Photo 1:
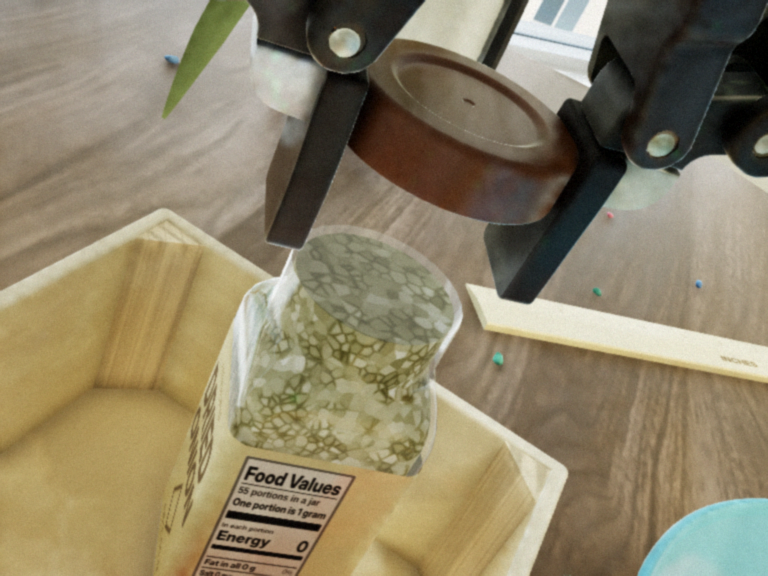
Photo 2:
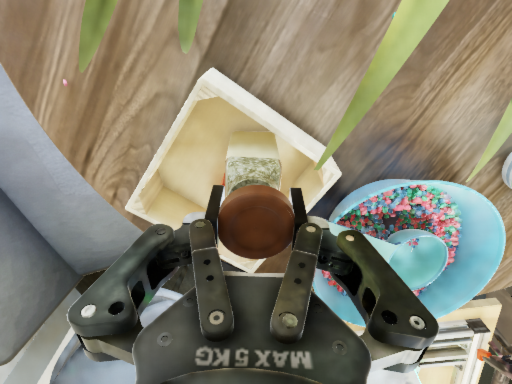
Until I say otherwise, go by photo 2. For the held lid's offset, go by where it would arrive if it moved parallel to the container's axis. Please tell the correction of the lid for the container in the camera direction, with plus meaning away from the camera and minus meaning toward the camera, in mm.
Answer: +5.7 mm
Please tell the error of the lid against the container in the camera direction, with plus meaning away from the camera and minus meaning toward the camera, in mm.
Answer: -5.7 mm
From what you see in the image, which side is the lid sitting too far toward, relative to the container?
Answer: The right
